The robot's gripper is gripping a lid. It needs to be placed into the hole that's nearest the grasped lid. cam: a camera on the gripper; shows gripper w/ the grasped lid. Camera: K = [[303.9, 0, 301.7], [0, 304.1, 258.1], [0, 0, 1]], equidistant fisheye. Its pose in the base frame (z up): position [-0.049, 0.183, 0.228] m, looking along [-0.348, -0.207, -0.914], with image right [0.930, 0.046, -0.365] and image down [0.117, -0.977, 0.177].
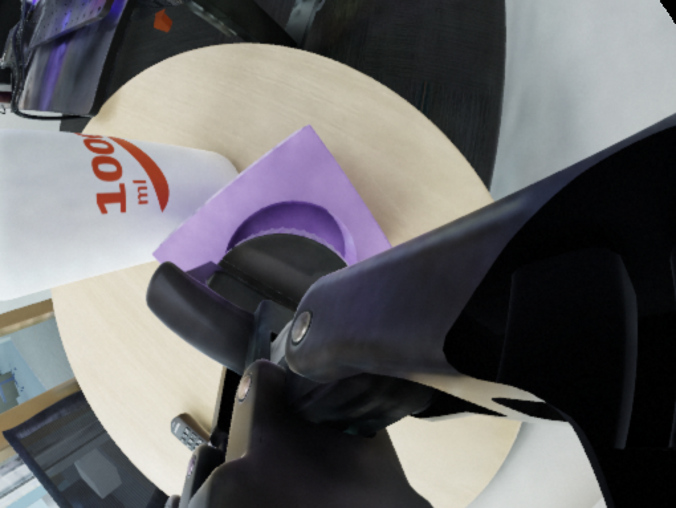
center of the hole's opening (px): (292, 269)
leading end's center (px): (284, 298)
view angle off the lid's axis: 20°
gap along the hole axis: 1.36 cm
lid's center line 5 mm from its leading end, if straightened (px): (286, 303)
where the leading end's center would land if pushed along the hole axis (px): (281, 287)

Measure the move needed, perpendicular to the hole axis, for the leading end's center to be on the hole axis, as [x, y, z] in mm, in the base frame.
[5.1, 9.8, -2.0]

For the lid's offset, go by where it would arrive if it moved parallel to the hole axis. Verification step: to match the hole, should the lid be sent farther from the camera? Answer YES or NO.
NO

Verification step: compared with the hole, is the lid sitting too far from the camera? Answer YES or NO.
YES

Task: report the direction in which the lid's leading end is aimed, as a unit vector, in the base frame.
[-0.37, 0.01, -0.93]

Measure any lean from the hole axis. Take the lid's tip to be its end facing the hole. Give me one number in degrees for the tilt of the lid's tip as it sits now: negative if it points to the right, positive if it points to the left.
-8°

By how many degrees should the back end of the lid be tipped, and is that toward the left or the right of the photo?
8°, toward the right.

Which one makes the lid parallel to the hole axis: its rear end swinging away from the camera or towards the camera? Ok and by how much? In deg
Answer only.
10° away

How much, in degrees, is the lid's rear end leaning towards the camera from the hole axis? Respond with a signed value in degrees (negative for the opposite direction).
+10

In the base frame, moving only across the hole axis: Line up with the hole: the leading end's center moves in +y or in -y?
+y
